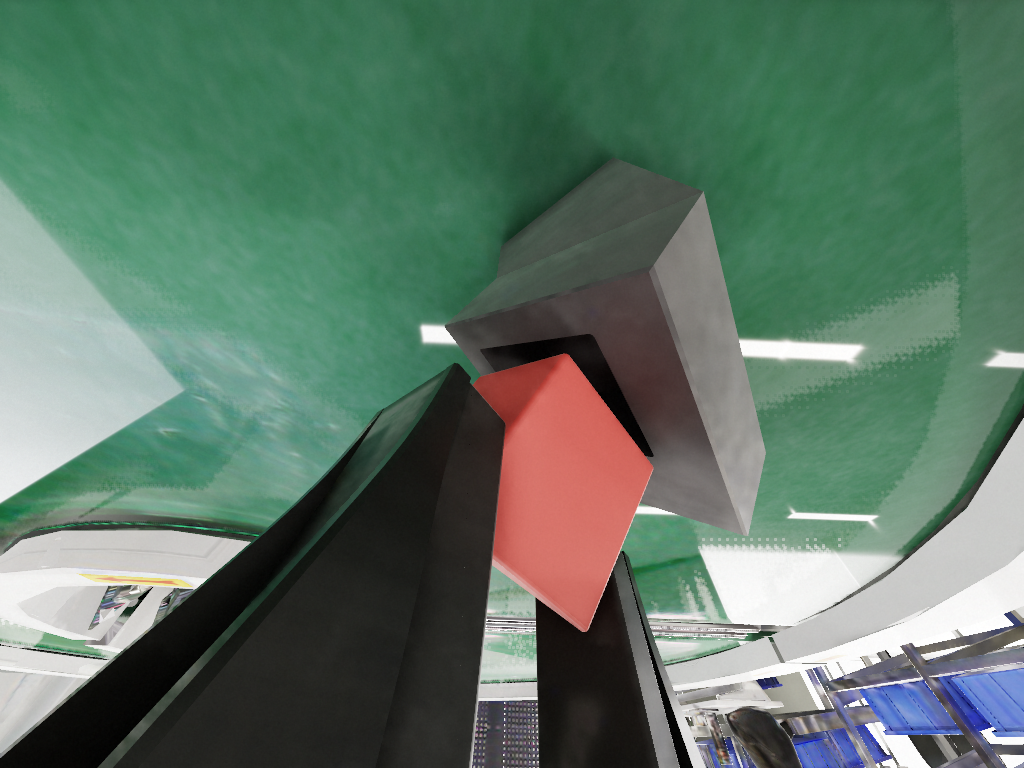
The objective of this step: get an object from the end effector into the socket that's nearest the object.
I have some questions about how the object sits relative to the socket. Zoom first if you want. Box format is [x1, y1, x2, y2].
[420, 230, 710, 520]
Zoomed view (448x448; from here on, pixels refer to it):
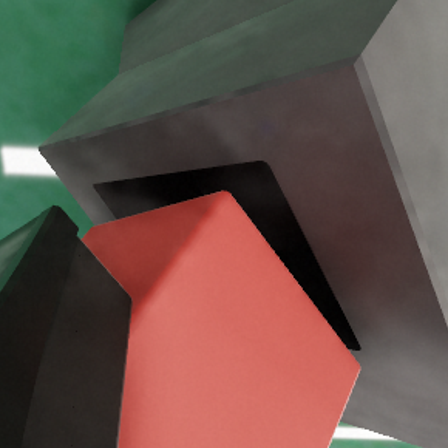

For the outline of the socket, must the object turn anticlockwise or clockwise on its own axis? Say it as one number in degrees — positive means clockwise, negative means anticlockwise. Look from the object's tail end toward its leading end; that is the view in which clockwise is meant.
9

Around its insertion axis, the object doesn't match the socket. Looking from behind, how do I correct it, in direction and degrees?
Clockwise by 9°

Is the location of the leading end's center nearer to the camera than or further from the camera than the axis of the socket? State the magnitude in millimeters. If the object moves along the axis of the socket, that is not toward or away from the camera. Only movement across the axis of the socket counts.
Further, 1.6 mm

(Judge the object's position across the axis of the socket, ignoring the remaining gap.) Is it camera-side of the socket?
No.

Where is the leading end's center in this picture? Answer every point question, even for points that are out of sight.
[213, 288]

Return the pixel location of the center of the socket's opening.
[217, 261]

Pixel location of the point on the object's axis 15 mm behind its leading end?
[164, 362]

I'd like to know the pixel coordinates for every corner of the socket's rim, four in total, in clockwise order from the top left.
[91, 184], [266, 159], [363, 351], [189, 319]

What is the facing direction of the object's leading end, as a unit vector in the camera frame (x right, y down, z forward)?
[0.55, -0.69, 0.47]

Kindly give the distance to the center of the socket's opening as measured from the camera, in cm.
8.0 cm

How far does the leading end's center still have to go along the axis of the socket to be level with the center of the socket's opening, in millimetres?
3.6 mm

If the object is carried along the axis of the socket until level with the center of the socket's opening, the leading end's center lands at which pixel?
[223, 272]
